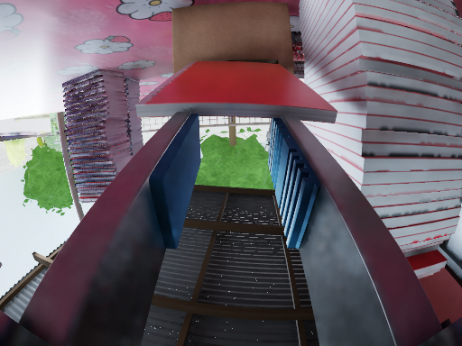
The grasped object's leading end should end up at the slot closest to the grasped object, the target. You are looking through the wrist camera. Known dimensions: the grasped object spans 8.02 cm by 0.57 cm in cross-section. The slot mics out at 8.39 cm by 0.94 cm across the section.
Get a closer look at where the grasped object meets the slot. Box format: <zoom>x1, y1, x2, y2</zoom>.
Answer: <zoom>160, 0, 320, 160</zoom>
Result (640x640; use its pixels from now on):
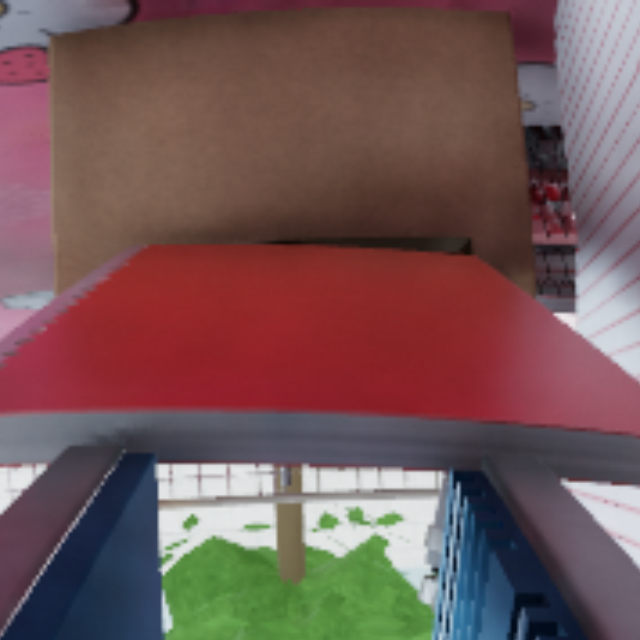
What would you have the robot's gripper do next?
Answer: Tilt the grasped object's tail end 20° toward the top of the picture, pivoting on its leading end. Turn it 5° anticlockwise, as seen from its tail end. Move the grasped object 1.6 mm to the left. Then push it straight in.
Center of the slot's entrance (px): [295, 258]
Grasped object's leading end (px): [302, 257]
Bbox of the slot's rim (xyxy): [118, 237, 473, 291]
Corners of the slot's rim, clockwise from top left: [118, 253], [471, 237], [473, 274], [119, 291]
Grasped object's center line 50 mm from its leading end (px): [304, 293]
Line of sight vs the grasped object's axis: 8°
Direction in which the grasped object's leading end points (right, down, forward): [0.01, -0.59, 0.81]
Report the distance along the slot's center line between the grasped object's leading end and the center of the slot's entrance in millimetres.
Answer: Can't tell exactly when looking along the axis: probably 0 to 6 mm. A look from the side would help.
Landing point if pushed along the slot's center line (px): [302, 260]
